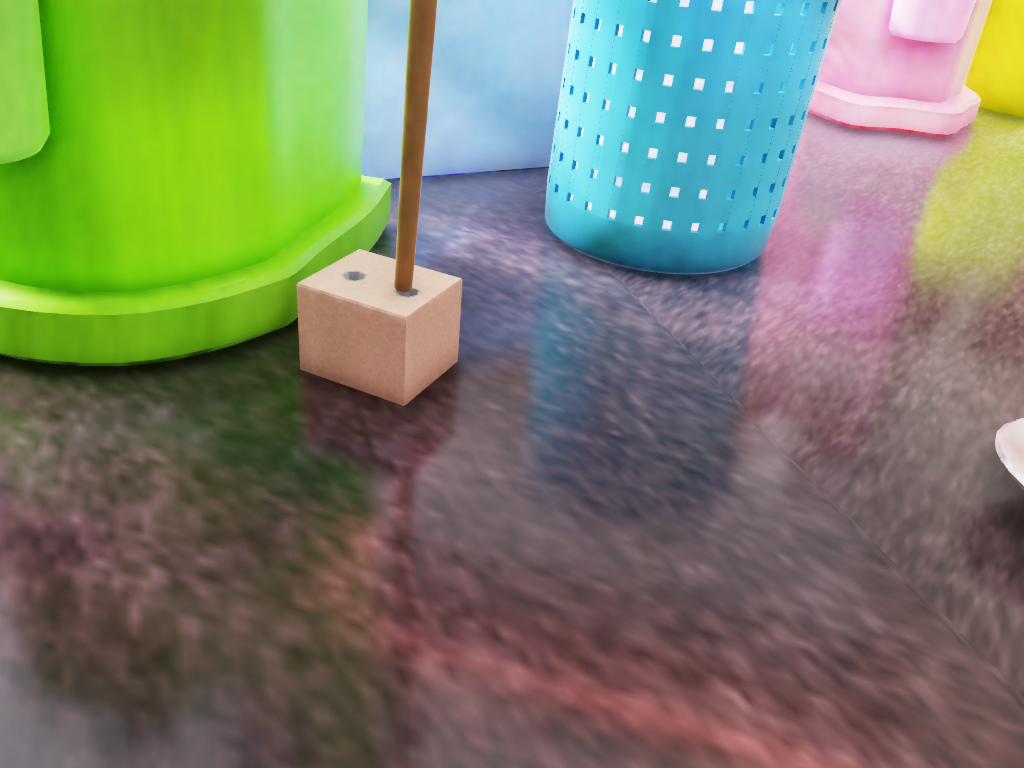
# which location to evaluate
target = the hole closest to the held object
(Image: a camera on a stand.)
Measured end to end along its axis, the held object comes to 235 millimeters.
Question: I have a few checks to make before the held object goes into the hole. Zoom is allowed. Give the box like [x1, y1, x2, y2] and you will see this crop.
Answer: [340, 190, 470, 320]
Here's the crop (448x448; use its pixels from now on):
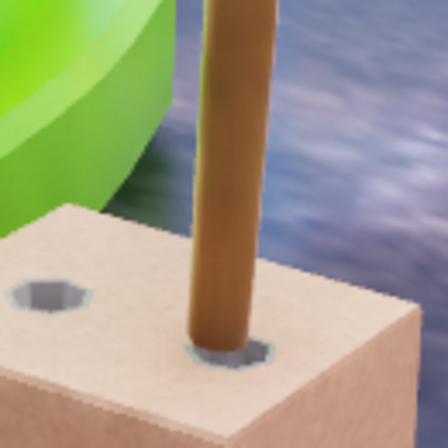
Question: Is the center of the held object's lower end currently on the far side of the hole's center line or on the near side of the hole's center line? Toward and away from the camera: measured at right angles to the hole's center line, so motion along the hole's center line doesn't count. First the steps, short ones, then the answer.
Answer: Lower end at [218, 338], hole at [231, 351]
Gap along the axis ≈ 0.4 mm
Pushed straight in, it lands at [218, 342]
Its miss has a component of 7.8 px to the far side
Scale that way ≈ 6.11 px/mm
Offset = 7.8 / 6.11 = 1.3 mm
So: Far side
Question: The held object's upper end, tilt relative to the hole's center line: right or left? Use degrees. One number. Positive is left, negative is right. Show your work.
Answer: Lower end at [218, 338]
10 mm back along its center line: [228, 209]
If it were straight, that would be at [221, 207]
The difference has a component of 6.6 px right
At about 14.53 px/mm, that's 6.6 / 14.53 = 0.5 mm
Its upper end leans asin(0.5 / 10) = 3° that way, so its lower end points left
So: -3
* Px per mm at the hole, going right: 14.2
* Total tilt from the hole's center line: 3°
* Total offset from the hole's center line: 1.6 mm
